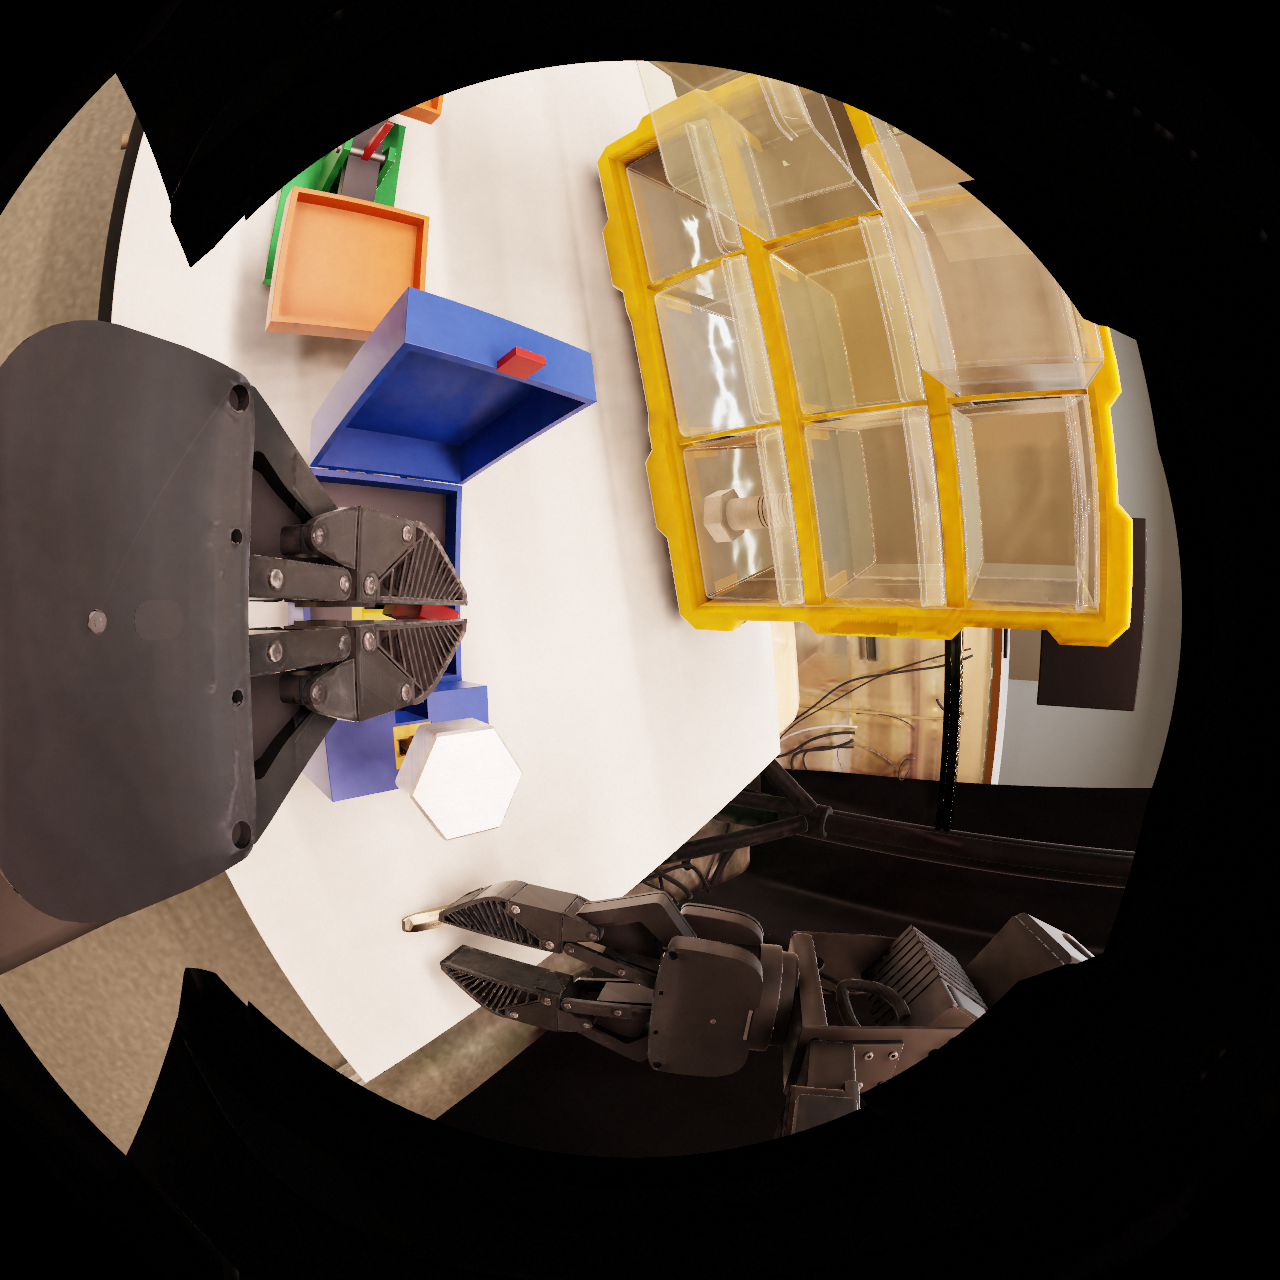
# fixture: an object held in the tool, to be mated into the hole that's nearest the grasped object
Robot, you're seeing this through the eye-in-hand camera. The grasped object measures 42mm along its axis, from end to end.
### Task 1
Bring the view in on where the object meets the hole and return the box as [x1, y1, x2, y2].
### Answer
[330, 550, 440, 660]
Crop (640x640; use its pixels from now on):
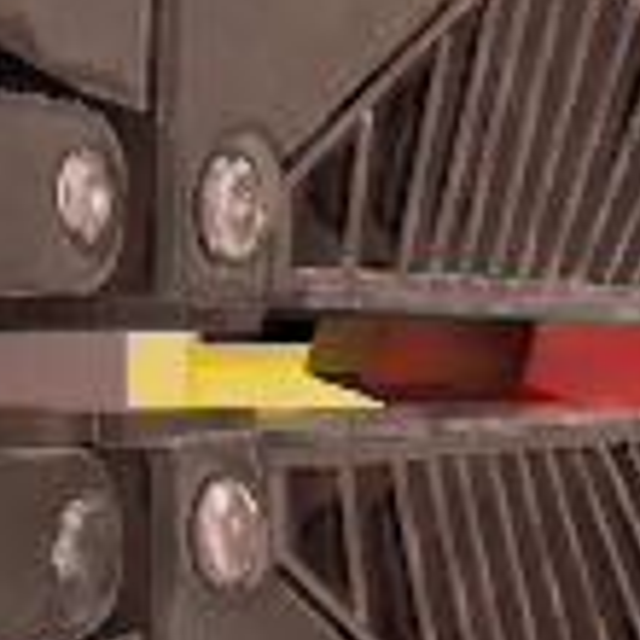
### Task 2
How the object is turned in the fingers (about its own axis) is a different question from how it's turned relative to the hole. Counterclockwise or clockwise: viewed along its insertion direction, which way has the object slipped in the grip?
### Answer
It has slipped clockwise in the grip.
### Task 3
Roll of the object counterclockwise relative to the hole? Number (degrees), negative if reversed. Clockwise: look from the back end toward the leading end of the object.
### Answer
-20
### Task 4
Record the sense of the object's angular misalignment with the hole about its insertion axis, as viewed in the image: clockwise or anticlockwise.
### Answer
clockwise
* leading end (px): (377, 370)
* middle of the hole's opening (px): (280, 306)
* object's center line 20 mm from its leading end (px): (490, 372)
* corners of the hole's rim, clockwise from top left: (193, 256), (365, 255), (366, 354), (194, 358)
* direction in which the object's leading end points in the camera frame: [-0.75, -0.05, 0.66]
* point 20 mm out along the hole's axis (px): (383, 301)
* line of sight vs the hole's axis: 22°
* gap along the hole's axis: 18.8 mm
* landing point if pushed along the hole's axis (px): (281, 369)
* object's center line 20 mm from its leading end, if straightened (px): (497, 370)
